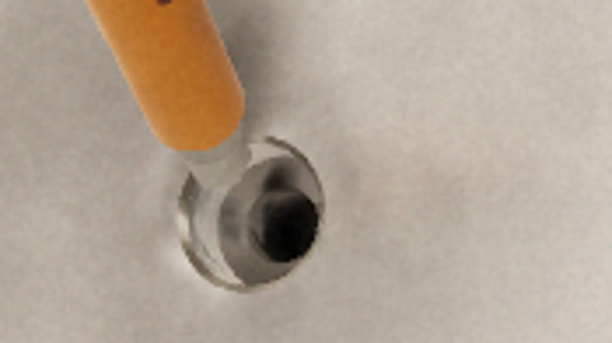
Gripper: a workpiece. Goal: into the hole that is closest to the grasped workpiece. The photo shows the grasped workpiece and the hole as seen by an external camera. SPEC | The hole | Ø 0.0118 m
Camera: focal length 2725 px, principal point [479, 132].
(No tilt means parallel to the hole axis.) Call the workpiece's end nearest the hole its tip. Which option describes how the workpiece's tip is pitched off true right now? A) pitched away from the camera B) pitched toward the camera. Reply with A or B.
A

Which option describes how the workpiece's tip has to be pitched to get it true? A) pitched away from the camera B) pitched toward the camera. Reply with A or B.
B

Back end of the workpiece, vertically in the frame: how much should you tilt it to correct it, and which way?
18°, down

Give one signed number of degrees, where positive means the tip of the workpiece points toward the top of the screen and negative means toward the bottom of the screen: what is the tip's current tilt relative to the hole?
-18

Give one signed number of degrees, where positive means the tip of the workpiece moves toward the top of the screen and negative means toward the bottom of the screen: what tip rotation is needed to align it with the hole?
18

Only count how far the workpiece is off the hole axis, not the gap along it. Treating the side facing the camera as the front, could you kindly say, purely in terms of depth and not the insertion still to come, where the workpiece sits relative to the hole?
Behind it

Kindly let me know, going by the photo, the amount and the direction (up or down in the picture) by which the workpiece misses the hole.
Up, 2.9 mm

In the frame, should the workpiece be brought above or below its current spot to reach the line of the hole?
Below

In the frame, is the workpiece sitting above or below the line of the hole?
Above
